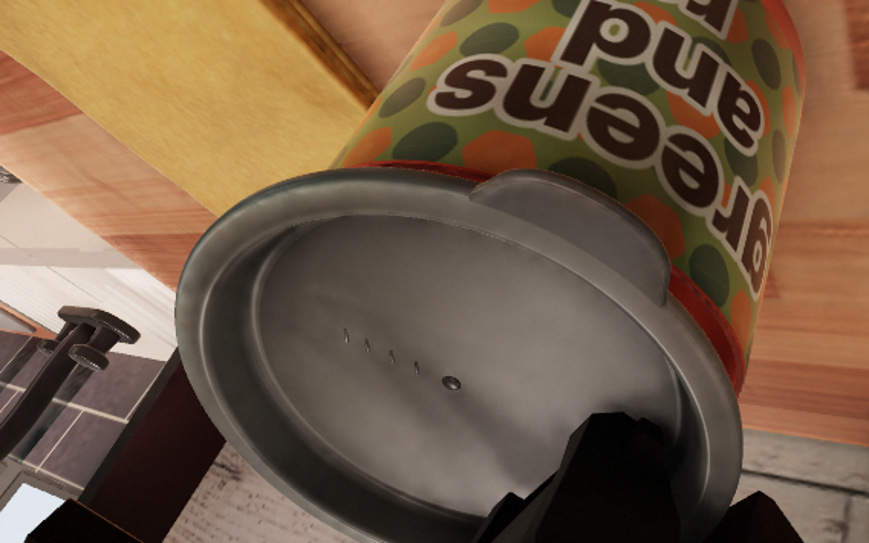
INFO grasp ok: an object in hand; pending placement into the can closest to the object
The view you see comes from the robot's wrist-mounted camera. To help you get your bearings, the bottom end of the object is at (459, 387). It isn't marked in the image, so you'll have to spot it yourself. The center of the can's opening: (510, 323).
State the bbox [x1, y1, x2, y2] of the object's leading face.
[248, 190, 692, 524]

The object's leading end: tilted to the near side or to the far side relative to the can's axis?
Far side

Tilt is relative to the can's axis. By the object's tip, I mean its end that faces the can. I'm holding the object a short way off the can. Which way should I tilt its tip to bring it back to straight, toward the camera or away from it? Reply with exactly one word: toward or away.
toward

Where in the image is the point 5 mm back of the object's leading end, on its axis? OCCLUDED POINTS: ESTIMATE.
(445, 419)

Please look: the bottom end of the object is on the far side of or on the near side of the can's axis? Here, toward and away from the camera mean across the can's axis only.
Near side

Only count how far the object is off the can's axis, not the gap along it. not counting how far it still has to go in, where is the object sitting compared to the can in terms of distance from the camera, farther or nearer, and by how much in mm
nearer, 5 mm

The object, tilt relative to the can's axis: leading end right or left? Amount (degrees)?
1.2° left

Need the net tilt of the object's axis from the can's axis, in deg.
21.1
